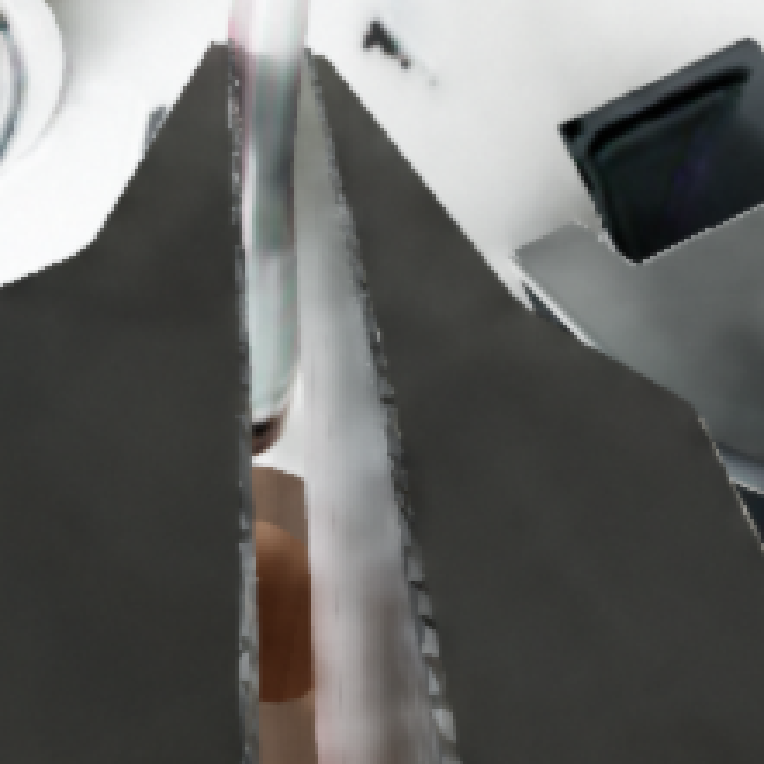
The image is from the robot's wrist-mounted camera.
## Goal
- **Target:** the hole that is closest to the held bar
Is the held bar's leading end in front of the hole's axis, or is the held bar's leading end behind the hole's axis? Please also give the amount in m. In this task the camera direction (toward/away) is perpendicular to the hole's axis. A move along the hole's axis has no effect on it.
behind, 0.0097 m
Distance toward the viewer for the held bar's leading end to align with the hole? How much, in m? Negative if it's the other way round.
+0.0097
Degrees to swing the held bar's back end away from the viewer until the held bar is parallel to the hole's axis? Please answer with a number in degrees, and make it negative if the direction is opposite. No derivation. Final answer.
-10
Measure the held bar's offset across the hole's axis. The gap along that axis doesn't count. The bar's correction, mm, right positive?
4.2 mm
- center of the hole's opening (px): (259, 604)
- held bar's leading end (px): (225, 414)
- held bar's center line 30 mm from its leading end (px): (276, 35)
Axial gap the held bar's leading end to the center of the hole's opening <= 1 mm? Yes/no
no
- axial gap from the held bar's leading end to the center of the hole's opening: 0.0037 m
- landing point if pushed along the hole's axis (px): (220, 451)
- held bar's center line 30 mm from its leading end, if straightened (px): (272, 72)
